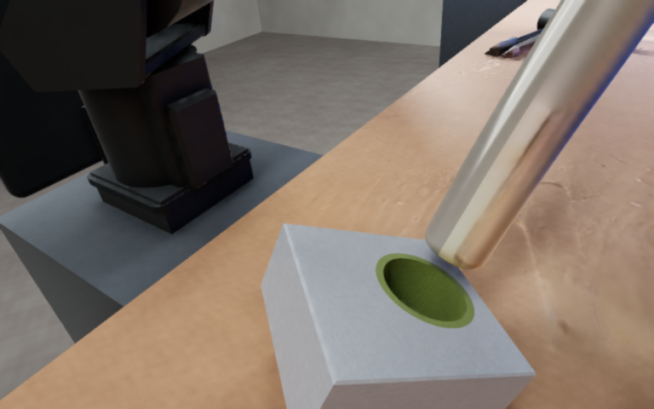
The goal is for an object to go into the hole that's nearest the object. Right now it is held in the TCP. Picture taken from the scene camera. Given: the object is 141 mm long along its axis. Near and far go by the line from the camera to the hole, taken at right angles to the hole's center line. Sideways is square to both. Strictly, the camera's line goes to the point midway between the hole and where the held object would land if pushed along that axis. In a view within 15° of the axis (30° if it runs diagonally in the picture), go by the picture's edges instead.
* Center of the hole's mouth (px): (424, 287)
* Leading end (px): (451, 251)
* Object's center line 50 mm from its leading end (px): (556, 88)
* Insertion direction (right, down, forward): [-0.34, 0.81, 0.48]
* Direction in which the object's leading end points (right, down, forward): [-0.37, 0.82, 0.44]
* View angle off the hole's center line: 57 deg
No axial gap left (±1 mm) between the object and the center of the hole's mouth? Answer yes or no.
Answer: No
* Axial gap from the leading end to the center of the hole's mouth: 6.6 mm
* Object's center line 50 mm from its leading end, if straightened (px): (554, 88)
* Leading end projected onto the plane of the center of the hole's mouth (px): (440, 268)
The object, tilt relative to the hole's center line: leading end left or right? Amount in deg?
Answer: Left, 1 deg
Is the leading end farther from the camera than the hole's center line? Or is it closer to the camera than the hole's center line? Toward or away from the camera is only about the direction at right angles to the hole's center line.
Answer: Farther
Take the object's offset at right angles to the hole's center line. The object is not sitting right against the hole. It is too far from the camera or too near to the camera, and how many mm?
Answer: Too far from the camera, by 13.5 mm.
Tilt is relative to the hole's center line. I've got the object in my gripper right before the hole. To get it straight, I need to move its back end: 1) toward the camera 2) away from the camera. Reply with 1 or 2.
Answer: 1
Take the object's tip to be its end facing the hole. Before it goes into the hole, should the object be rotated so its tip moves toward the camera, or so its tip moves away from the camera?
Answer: It should be rotated so its tip moves away from the camera.
